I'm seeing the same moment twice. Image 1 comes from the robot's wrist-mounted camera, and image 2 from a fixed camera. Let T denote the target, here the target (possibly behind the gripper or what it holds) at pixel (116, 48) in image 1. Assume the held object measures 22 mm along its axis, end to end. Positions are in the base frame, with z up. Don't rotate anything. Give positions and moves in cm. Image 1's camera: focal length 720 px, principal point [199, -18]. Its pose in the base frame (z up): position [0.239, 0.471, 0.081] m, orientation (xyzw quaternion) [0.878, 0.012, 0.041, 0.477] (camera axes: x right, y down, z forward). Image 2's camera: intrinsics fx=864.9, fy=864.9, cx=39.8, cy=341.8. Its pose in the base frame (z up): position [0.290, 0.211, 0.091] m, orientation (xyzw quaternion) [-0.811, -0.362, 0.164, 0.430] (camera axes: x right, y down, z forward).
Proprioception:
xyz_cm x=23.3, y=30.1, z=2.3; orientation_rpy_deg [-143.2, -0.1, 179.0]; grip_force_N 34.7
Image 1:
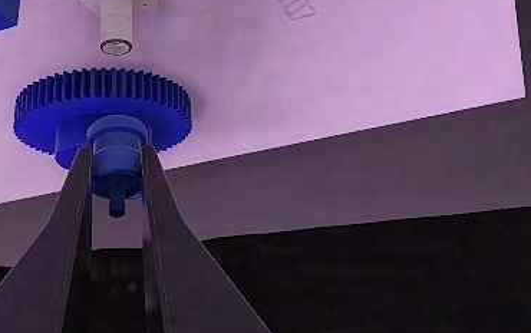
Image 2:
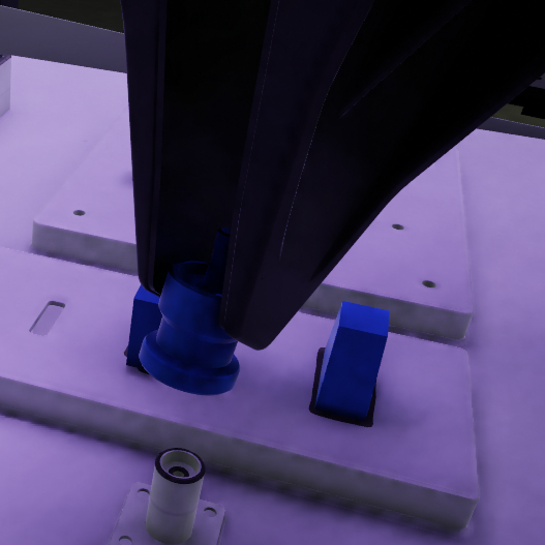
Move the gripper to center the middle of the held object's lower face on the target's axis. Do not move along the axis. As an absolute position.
x=23.3, y=30.5, z=2.3
